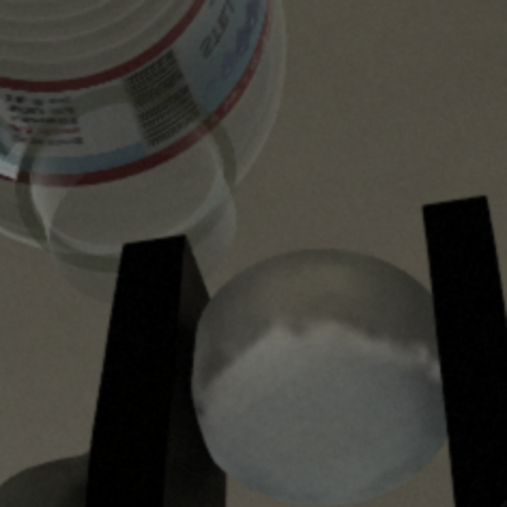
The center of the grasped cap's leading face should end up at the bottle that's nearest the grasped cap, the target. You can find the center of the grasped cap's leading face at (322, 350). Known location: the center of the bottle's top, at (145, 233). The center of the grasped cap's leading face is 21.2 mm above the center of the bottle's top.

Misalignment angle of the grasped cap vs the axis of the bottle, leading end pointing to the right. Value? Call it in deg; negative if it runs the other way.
16.0
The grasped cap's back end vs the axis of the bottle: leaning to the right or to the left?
Left
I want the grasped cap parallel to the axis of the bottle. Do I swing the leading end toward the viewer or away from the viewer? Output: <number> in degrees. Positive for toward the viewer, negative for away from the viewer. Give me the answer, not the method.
8.8
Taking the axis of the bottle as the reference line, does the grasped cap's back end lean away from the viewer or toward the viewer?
Toward
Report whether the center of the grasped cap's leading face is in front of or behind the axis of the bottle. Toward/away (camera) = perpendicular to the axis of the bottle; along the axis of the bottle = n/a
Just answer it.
Behind
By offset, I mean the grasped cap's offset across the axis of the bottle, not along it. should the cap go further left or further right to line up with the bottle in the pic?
further left
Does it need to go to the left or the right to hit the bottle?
left
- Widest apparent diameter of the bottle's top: 191 px
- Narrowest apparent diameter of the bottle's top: 149 px
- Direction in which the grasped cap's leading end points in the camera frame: [-0.02, -0.62, 0.78]
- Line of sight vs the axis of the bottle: 38.3 degrees
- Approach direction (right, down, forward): [-0.32, -0.65, 0.69]
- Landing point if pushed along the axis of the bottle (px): (271, 237)
